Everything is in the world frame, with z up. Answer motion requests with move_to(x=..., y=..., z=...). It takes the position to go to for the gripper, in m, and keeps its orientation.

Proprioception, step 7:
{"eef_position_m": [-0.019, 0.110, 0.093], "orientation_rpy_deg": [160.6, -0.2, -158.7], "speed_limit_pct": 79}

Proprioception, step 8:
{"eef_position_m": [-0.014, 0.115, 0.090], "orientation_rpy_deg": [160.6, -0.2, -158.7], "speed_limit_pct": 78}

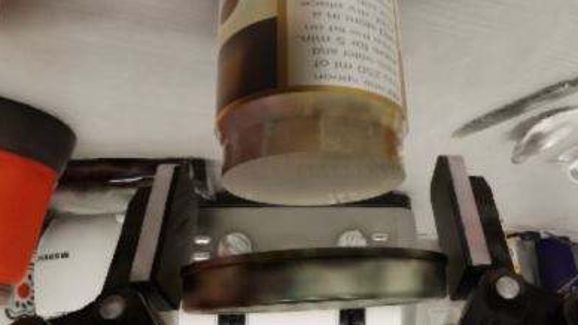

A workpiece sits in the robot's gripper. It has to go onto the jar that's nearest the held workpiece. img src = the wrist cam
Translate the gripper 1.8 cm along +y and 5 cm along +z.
move_to(x=-0.014, y=0.133, z=0.140)
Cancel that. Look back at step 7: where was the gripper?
[-0.019, 0.110, 0.093]
